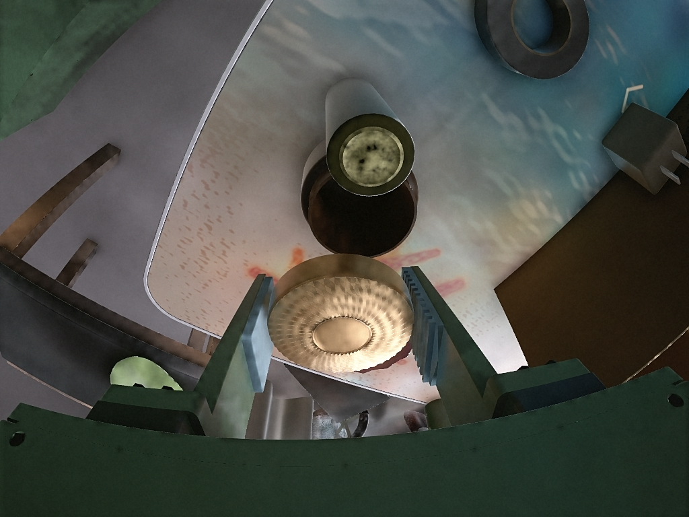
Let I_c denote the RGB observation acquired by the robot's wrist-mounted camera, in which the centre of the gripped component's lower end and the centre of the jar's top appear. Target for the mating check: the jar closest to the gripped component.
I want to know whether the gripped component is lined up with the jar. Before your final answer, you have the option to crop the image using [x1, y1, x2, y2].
[190, 70, 520, 400]
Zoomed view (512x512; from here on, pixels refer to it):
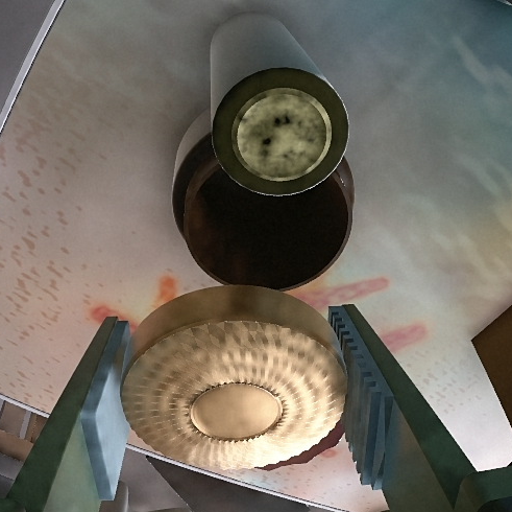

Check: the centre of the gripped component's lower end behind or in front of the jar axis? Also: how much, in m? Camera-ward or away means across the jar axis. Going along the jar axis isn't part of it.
0.022 m behind

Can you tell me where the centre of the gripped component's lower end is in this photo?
(233, 371)

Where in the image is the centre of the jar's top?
(269, 226)

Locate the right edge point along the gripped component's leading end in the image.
(341, 358)

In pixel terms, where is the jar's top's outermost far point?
(274, 293)

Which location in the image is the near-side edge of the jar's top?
(262, 146)

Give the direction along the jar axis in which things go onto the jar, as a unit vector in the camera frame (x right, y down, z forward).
[-0.05, -0.61, 0.79]

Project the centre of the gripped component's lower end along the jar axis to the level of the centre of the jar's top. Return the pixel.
(228, 294)

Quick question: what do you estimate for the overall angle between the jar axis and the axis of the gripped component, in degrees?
0
